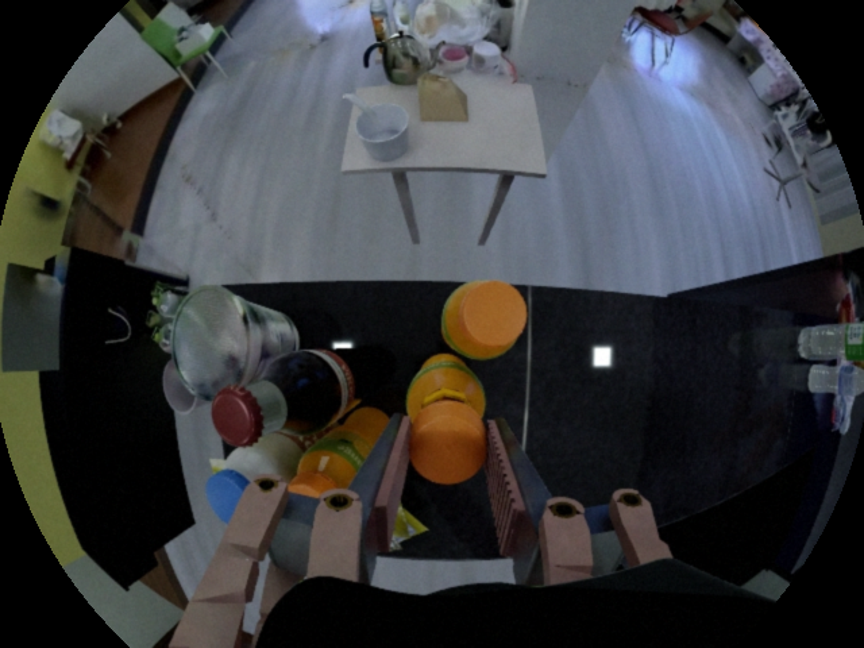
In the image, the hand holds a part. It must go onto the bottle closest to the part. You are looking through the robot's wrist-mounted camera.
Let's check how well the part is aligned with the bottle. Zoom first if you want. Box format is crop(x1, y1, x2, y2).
crop(360, 330, 500, 470)
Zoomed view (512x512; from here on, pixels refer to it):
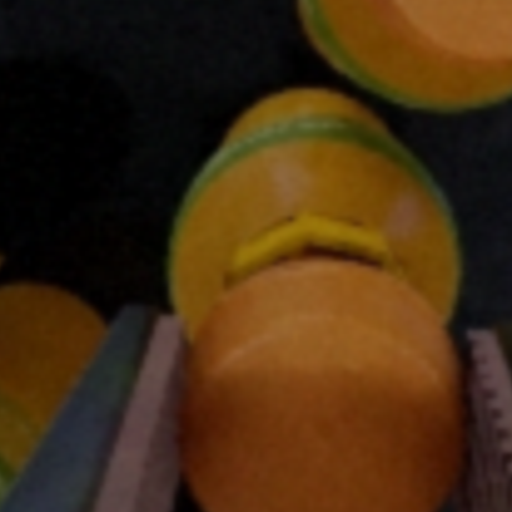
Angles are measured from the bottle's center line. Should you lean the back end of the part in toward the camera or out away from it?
toward
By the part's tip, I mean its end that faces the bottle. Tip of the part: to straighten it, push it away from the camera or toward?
Away
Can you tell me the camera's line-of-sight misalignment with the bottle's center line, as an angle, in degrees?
15°
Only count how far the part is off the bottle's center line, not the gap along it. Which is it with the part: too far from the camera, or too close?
Too far from the camera, 4.1 mm.
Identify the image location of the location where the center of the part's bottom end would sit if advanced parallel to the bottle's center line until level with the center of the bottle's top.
(319,364)
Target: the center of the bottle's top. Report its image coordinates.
(318,334)
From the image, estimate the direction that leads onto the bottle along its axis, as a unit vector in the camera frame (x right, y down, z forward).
[0.03, 0.05, 1.00]
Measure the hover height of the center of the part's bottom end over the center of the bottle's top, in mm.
9.0 mm
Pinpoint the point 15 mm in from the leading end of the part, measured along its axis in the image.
(321,440)
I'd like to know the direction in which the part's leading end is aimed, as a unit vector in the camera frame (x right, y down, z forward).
[0.04, -0.04, 1.00]
